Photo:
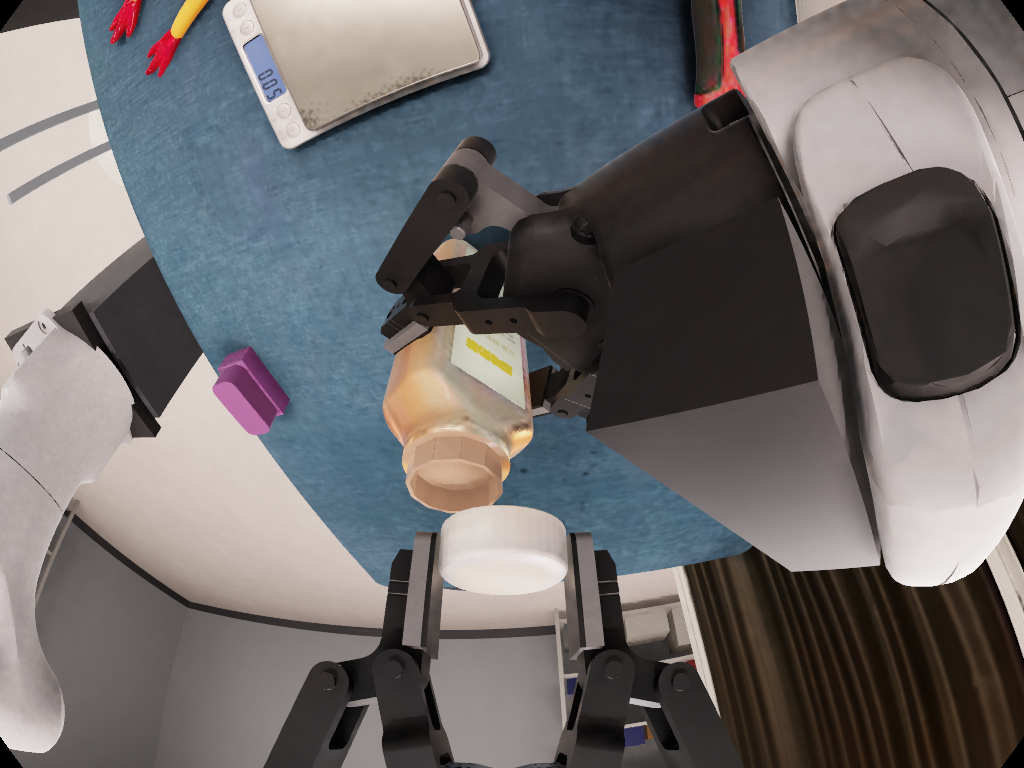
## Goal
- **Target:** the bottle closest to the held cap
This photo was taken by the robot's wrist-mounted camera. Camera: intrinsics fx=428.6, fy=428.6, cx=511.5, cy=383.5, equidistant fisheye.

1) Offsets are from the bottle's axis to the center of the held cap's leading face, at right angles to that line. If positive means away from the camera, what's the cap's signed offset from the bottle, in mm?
-4.3 mm

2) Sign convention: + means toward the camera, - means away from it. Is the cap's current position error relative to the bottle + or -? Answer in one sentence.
The error is +.

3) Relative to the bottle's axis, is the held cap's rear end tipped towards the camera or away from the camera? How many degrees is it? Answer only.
2° away

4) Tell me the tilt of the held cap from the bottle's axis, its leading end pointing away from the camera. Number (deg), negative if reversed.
-2
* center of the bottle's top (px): (454, 489)
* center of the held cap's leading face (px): (503, 533)
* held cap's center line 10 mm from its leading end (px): (503, 561)
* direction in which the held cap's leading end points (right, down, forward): [-0.01, -0.70, 0.71]
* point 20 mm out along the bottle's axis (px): (450, 537)
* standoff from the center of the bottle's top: 20.1 mm
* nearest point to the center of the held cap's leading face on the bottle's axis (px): (450, 538)
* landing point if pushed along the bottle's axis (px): (502, 483)
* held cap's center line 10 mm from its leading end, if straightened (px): (503, 561)
